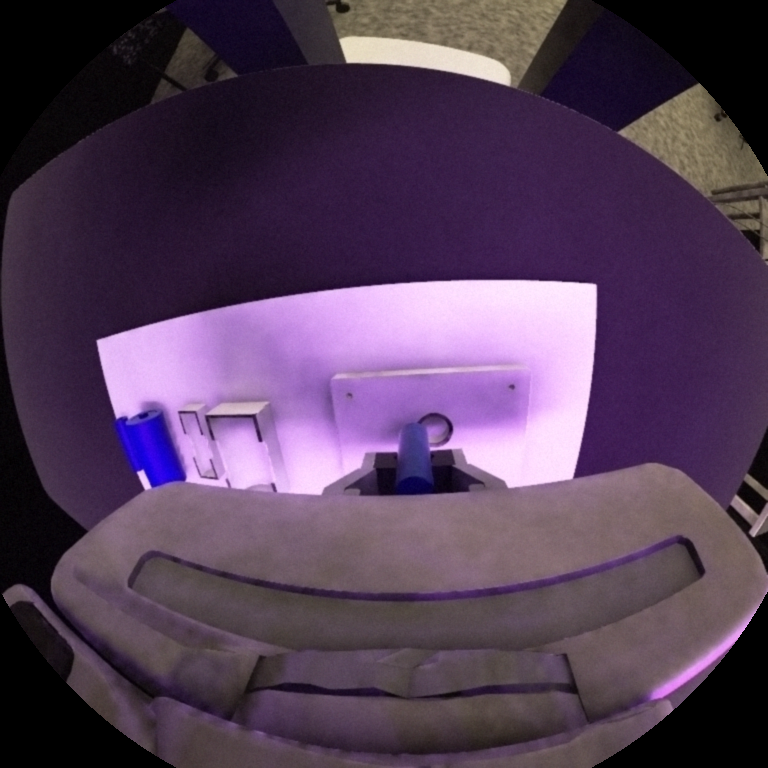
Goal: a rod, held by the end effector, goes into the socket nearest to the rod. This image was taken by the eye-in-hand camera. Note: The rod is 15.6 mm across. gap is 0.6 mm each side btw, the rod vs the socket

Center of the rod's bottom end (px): [413, 435]
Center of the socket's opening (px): [433, 430]
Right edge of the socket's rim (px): [449, 429]
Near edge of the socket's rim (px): [432, 416]
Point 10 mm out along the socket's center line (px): [435, 439]
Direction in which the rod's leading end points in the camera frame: [0.08, -0.31, 0.95]
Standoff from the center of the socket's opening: 9 mm
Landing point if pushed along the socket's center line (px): [413, 428]
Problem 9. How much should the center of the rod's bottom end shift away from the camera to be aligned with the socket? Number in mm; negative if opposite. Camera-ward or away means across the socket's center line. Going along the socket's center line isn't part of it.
+3
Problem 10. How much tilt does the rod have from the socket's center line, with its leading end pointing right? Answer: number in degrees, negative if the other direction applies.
0
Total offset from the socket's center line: 12 mm
